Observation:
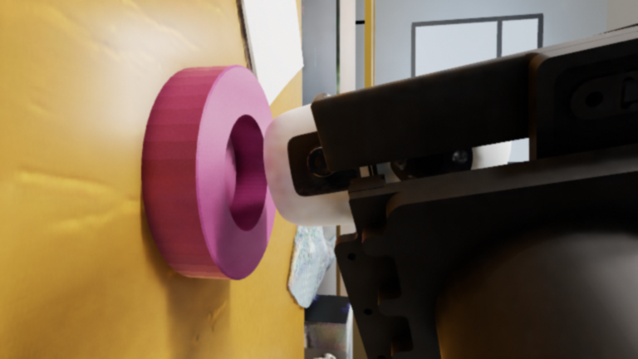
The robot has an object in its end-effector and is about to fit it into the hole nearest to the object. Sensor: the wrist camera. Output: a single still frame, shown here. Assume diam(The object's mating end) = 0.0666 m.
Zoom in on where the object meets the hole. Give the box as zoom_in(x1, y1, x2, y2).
zoom_in(130, 60, 350, 280)
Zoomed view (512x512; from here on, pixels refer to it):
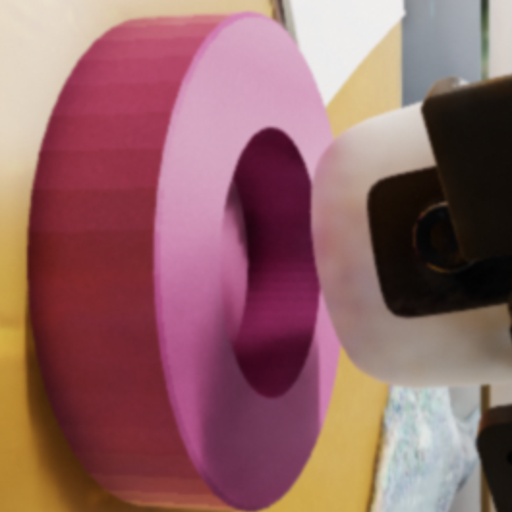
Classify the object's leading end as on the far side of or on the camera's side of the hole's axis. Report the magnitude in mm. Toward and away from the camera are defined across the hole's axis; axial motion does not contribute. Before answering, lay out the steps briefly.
Leading end at (350, 262), hole at (278, 263)
Gap along the axis ≈ 20.5 mm
Pushed straight in, it lands at (270, 261)
Its miss has a component of 8.3 px towards the camera
Scale that way ≈ 1.49 px/mm
Offset = 8.3 / 1.49 = 5.6 mm
Answer: camera's side, 5.6 mm
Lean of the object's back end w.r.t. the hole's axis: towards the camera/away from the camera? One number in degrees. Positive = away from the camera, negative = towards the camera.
-1
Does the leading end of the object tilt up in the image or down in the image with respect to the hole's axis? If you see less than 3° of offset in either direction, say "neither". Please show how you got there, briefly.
Leading end at (350, 262)
20 mm back along its center line: (430, 247)
If it were straight, that would be at (432, 262)
The difference has a component of 14.5 px up in the image
At about 4.22 px/mm, that's 14.5 / 4.22 = 3.4 mm
Its back end leans asin(3.4 / 20) = 10° that way, so its leading end points down in the image
Answer: down
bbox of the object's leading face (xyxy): [306, 147, 385, 376]
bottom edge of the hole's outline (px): (278, 397)
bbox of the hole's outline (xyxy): [220, 127, 321, 398]
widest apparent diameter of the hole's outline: 271 px
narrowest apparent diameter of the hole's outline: 100 px
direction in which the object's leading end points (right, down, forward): [-0.97, 0.17, 0.19]
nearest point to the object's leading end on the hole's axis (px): (357, 263)
